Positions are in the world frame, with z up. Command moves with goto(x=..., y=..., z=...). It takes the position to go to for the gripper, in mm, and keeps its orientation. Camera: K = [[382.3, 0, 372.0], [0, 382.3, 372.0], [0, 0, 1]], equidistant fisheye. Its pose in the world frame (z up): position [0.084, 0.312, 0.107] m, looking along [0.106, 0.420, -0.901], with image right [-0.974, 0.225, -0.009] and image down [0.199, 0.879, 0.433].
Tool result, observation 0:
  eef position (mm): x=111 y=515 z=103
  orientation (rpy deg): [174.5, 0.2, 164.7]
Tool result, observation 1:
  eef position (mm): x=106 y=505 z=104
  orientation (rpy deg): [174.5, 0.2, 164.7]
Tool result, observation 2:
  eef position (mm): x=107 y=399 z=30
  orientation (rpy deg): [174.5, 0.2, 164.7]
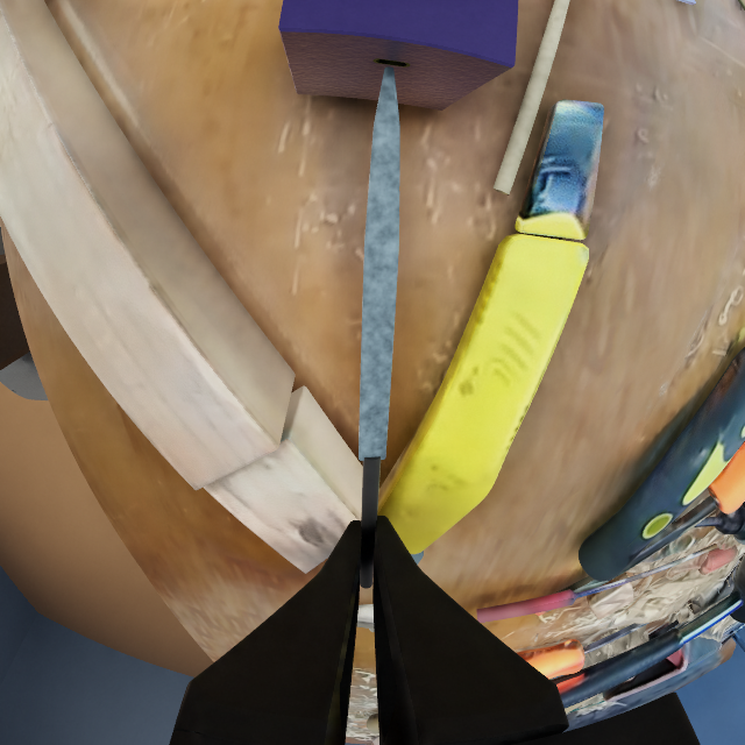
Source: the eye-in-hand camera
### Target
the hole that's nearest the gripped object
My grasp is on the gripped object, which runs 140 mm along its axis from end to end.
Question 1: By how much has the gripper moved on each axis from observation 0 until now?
x=-4 y=-116 z=-73
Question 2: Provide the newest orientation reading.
[174.5, 0.2, 164.7]
